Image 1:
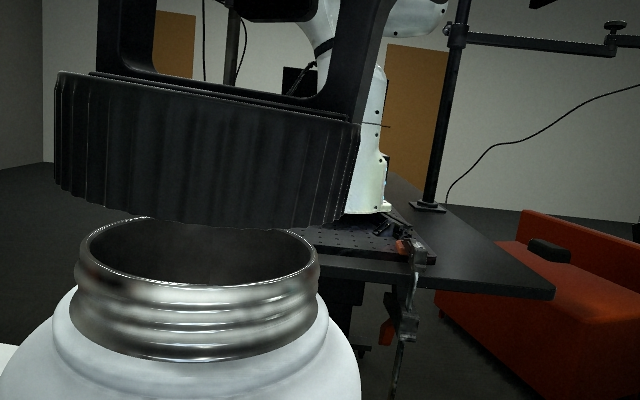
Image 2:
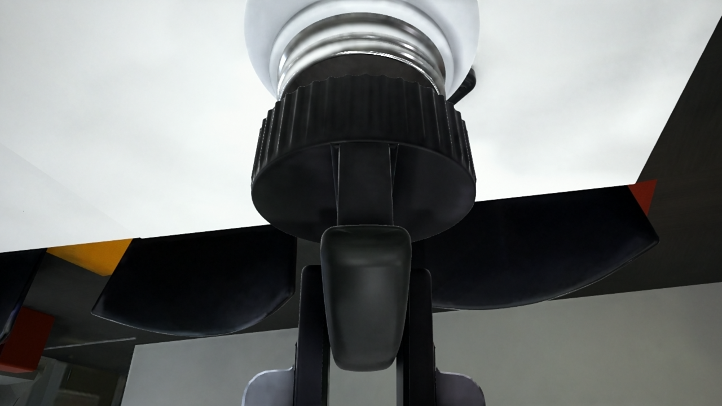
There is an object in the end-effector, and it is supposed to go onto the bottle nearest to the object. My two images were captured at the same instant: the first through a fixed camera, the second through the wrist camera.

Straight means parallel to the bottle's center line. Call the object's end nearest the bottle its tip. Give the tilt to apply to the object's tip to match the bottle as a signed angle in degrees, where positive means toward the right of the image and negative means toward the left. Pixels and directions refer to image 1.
+2°
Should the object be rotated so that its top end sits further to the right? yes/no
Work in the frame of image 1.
no
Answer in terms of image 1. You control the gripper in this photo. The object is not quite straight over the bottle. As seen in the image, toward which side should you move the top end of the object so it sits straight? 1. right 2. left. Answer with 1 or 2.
2
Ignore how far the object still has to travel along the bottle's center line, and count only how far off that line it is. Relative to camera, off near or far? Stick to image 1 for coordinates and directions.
Far
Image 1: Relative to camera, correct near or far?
Near
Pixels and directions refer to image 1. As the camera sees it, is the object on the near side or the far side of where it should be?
the far side
